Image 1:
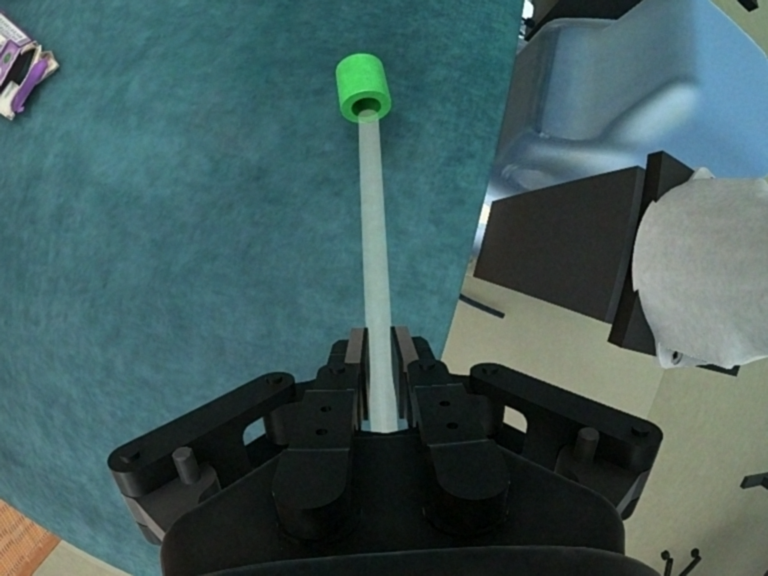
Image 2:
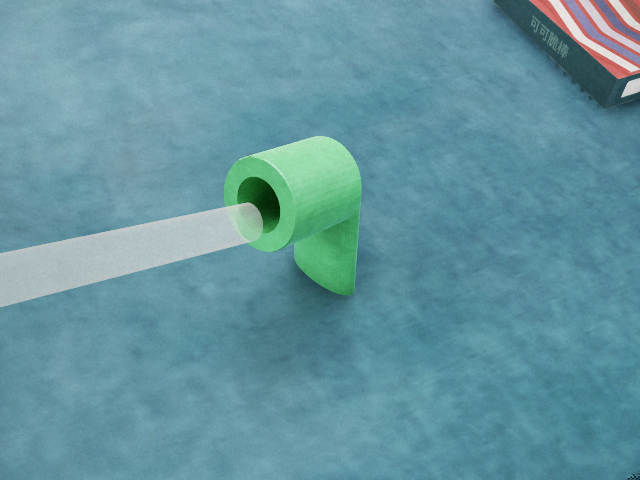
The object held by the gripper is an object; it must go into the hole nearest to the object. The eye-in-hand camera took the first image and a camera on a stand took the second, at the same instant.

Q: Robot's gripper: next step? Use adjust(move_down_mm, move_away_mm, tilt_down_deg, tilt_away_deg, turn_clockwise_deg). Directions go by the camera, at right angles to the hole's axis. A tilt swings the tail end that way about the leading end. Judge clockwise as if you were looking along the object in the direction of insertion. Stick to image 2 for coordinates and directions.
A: adjust(-3.5, -2.6, 6, -2, 0)
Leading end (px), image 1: x=368, y=116
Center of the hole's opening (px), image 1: x=366, y=107
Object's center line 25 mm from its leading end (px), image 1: x=369, y=151
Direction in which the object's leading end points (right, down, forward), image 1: [-0.05, -0.95, 0.29]
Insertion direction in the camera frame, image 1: [-0.15, -0.96, 0.24]
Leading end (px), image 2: x=249, y=222
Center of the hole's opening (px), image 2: x=258, y=205
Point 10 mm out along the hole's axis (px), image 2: x=232, y=214
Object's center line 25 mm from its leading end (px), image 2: x=176, y=239
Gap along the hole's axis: 3.0 mm
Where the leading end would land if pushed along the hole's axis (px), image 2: x=256, y=219
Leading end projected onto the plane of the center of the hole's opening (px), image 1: x=367, y=112
